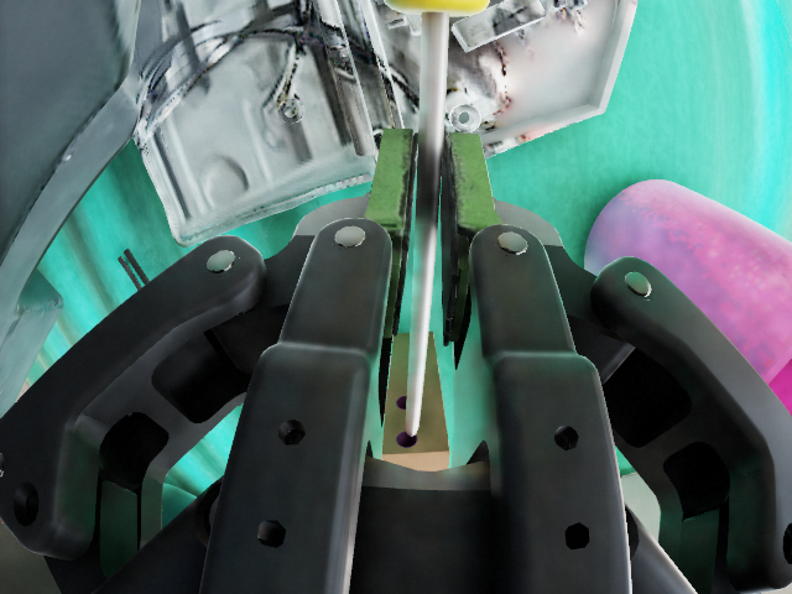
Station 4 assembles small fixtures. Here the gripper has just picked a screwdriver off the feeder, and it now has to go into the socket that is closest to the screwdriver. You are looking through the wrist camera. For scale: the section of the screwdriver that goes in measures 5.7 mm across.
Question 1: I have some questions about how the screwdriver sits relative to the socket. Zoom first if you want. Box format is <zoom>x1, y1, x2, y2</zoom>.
<zoom>340, 340, 470, 470</zoom>
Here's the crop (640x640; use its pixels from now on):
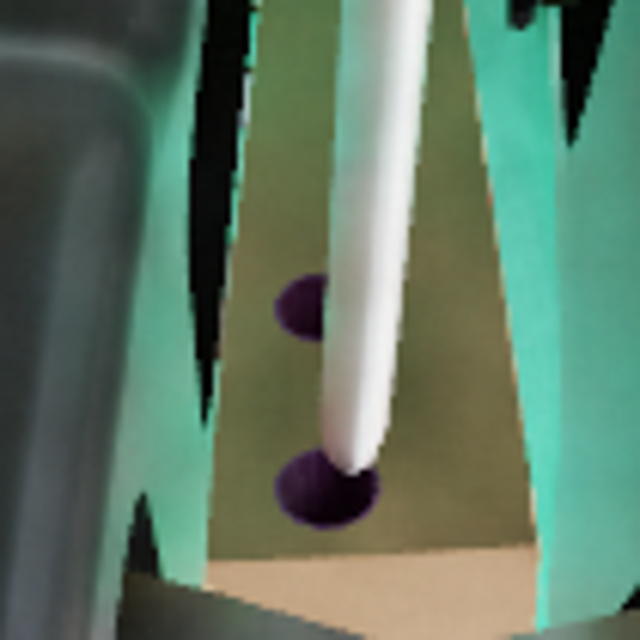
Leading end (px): (349, 469)
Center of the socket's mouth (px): (327, 487)
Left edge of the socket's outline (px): (279, 490)
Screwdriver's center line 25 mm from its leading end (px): (363, 305)
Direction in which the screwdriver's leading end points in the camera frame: [-0.01, 0.79, 0.61]
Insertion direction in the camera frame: [0.06, 0.86, 0.50]
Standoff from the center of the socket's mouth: 2.7 mm
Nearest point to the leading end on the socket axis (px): (326, 469)
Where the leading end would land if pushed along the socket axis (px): (350, 487)
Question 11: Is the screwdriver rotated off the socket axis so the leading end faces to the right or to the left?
Left
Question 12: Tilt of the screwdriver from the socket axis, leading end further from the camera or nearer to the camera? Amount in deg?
7° further
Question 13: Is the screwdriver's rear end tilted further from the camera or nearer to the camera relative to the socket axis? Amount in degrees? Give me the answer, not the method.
7° nearer
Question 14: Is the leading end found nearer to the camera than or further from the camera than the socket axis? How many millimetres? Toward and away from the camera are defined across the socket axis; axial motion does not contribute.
0.1 mm nearer
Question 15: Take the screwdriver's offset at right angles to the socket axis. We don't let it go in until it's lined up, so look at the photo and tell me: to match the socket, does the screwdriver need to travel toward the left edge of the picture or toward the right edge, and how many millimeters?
Toward the left edge, 2.0 mm
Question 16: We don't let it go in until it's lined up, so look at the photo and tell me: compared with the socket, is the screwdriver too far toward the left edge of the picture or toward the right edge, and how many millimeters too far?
Toward the right edge, 2.0 mm
